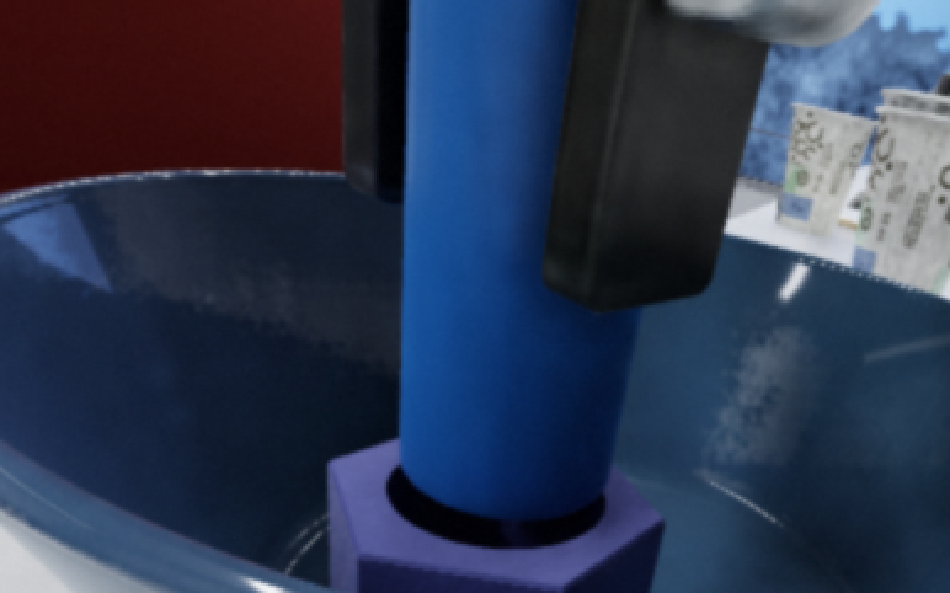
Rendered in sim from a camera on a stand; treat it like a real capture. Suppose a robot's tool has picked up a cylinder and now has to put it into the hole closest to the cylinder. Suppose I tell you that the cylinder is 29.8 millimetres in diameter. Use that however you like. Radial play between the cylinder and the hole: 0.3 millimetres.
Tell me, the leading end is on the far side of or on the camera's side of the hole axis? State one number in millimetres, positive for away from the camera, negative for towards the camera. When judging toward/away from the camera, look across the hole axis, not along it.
3.9
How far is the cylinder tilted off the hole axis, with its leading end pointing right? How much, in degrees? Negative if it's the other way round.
0
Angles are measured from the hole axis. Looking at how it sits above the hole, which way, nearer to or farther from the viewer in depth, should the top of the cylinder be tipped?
Away from the viewer
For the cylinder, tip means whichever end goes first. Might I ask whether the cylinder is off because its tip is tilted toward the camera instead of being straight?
No
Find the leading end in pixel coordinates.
[507, 461]
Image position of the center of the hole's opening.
[500, 490]
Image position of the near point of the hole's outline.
[493, 548]
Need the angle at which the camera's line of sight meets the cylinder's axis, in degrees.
58
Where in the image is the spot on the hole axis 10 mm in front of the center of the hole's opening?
[506, 426]
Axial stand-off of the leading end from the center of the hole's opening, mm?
2.7 mm
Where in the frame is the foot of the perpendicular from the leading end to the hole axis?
[502, 473]
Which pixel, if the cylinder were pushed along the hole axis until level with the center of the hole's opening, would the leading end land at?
[506, 477]
